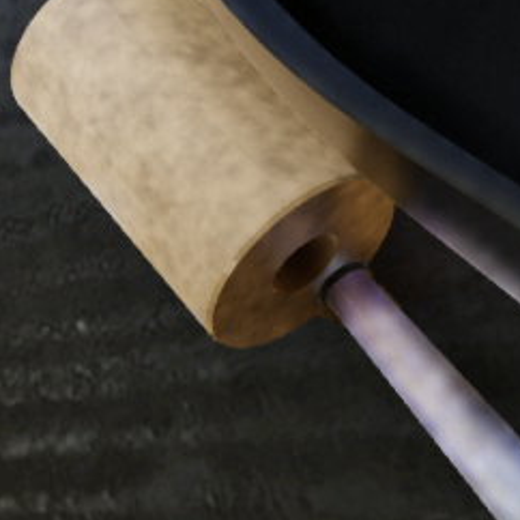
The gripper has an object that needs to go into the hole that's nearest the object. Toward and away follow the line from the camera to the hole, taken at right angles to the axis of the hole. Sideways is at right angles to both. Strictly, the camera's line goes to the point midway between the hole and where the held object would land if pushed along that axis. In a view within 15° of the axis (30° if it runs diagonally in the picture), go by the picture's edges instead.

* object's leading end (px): (340, 280)
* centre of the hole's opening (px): (305, 265)
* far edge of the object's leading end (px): (347, 288)
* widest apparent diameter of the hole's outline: 82 px
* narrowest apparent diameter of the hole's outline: 34 px
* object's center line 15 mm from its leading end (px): (432, 388)
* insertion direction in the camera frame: [-0.60, -0.65, 0.47]
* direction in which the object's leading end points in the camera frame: [-0.58, -0.68, 0.45]
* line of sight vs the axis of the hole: 65.3°
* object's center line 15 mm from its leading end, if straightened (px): (434, 384)
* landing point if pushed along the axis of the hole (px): (337, 278)
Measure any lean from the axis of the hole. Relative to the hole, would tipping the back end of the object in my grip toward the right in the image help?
Yes
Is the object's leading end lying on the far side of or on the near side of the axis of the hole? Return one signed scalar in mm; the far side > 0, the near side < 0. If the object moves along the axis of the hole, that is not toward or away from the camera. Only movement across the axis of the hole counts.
+7.7
